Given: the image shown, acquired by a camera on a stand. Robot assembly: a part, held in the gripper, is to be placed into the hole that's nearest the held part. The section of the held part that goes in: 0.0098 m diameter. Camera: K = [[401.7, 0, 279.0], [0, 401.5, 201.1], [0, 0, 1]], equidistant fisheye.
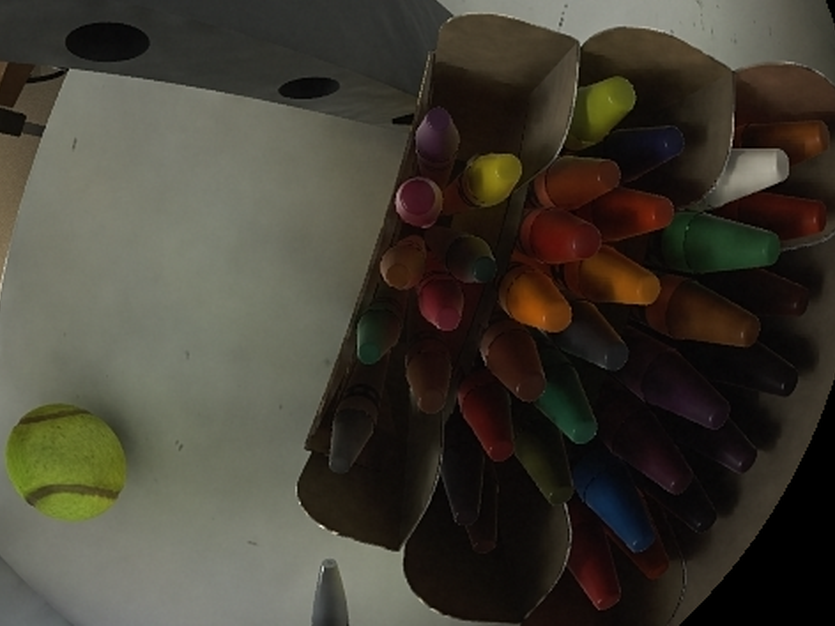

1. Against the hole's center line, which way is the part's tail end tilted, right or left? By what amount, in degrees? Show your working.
Leading end at [329, 562]
20 mm back along its center line: [330, 610]
If it were straight, that would be at [330, 610]
The difference has a component of 0.1 px left
At about 4.24 px/mm, that's 0.1 / 4.24 = 0.0 mm
Its tail end leans asin(0.0 / 20) = 0° that way
Final answer: 0°
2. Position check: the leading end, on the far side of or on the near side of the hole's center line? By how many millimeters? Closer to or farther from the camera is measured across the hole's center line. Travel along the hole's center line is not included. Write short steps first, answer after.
Leading end at [329, 562], hole at [309, 88]
Gap along the axis ≈ 100.2 mm
Pushed straight in, it lands at [295, 70]
Its miss has a component of 19.5 px to the near side
Scale that way ≈ 1.92 px/mm
Offset = 19.5 / 1.92 = 10.2 mm
Final answer: Near side, 10.2 mm
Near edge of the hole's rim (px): [308, 77]
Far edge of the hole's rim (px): [309, 98]
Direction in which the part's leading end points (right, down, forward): [-0.07, -0.99, 0.09]
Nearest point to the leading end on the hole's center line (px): [338, 533]
